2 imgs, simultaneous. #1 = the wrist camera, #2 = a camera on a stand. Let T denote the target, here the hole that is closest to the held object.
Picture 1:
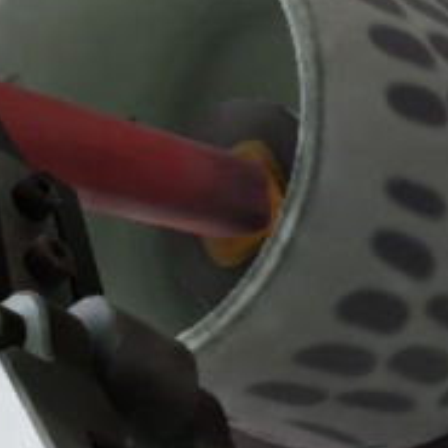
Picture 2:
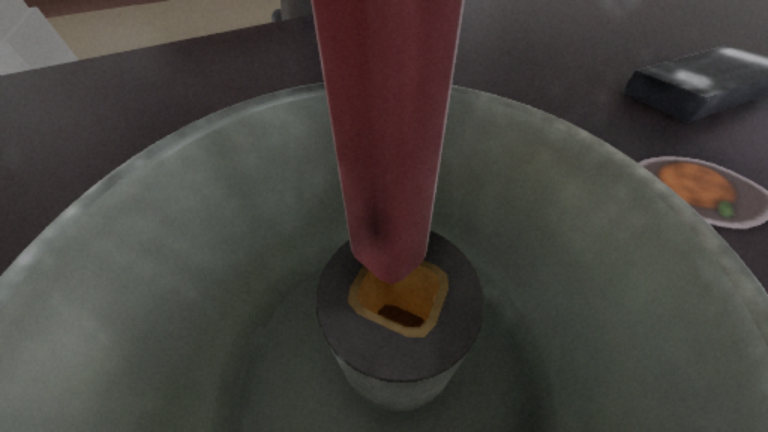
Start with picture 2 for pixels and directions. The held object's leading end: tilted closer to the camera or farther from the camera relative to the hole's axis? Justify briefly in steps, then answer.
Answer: If it were straight, the held object would be seen about 34° from end-on
It's seen about 37° from end-on
Its rear end leans 37 - 34 = 3° farther from the camera, so its leading end points closer to the camera
Answer: Closer
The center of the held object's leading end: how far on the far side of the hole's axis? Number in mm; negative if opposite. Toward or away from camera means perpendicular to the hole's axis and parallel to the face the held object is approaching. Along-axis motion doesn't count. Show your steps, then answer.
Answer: Picture 2: leading end at (388, 250), hole at (398, 288)
Picture 1: leading end at (233, 197), hole at (239, 202)
Let g be the gap along the axis, d the offset away from picture 2's camera, and s the offset to the right in picture 2
s ≈ -2.7 mm
In picture 2 it looks 8.9 mm out along the axis: 0.44 g + 0.89 d + 0.03 s = 8.9
In picture 1 it looks 1.2 mm out along the axis: 0.59 g - 0.74 d + 0.32 s = 1.2
Solving: g = 10.0 mm, d = 5.2 mm
Answer: 5.2
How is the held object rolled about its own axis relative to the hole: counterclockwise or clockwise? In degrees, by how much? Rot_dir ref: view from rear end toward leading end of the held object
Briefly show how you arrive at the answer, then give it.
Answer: Across its leading end, its midline runs from (366, 268) to (408, 234)
Matched to the hole, that would run from (375, 273) to (399, 230)
So it's rolled about 20° clockwise
Answer: Clockwise, 20°
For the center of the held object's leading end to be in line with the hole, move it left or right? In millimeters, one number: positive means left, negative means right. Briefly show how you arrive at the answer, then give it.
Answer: Leading end at (388, 250), hole at (398, 288)
Gap along the axis ≈ 9.9 mm
Pushed straight in, it lands at (388, 270)
Its miss has a component of 10.0 px left
Scale that way ≈ 3.73 px/mm
Offset = 10.0 / 3.73 = 2.7 mm
Answer: -2.7
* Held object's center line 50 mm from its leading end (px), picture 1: (72, 154)
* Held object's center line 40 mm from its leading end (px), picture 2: (387, 87)
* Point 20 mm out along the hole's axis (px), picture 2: (400, 244)
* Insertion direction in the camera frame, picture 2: [0.03, 0.65, 0.76]
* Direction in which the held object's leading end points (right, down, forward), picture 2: [0.02, 0.69, 0.72]
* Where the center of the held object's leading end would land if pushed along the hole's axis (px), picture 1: (262, 207)
